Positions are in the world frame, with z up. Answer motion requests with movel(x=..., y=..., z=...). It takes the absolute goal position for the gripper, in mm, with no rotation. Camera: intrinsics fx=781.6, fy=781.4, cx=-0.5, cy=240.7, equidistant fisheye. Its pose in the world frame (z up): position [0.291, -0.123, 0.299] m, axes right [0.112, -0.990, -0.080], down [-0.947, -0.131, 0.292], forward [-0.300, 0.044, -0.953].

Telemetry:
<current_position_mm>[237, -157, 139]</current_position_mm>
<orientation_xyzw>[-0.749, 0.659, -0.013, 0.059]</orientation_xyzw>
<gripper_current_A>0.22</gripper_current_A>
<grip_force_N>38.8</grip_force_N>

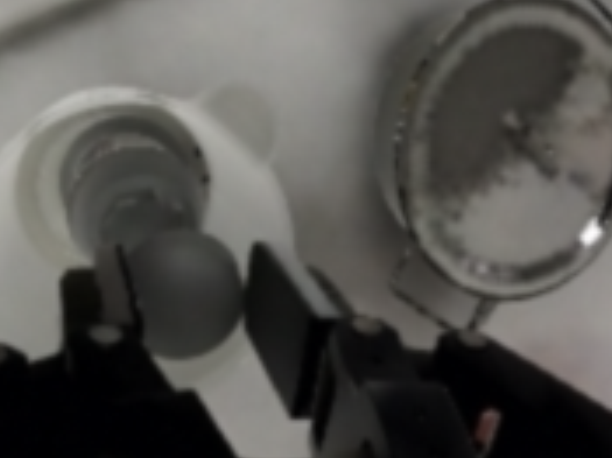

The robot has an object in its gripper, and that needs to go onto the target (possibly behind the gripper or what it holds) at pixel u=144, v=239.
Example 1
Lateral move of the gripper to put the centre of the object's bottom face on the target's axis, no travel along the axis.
movel(x=241, y=-151, z=139)
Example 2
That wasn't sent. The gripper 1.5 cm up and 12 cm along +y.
movel(x=237, y=-37, z=154)
